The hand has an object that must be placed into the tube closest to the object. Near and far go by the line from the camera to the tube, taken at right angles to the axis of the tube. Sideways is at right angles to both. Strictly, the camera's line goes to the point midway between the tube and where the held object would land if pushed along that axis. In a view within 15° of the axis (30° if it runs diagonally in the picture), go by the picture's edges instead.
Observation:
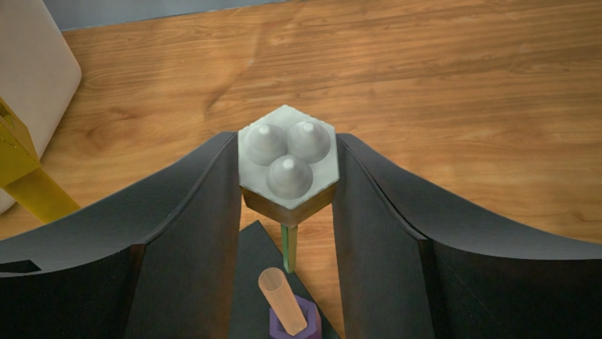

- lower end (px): (289, 269)
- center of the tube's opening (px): (271, 280)
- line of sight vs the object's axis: 9°
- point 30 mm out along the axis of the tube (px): (256, 250)
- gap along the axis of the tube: 0.001 m
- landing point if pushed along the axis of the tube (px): (290, 270)
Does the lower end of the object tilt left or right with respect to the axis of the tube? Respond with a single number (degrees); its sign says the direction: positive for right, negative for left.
-3
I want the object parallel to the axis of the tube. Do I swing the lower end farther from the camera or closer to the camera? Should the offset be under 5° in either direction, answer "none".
closer
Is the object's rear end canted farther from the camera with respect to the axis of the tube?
no
